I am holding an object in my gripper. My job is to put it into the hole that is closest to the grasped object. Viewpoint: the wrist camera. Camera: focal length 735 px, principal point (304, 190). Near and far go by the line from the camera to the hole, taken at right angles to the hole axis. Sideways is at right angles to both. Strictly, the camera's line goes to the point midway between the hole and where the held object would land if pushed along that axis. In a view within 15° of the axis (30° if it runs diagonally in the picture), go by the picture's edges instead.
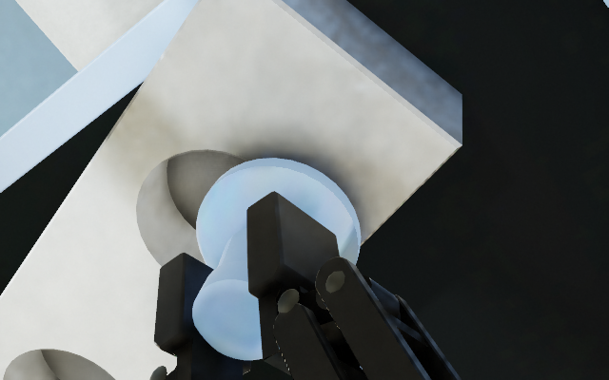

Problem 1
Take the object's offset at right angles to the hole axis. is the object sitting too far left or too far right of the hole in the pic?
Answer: too far right

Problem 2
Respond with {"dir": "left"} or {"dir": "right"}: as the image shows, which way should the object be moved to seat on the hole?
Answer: {"dir": "left"}

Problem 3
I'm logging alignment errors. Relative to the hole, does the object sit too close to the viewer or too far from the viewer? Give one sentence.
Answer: It sits too close to the viewer.
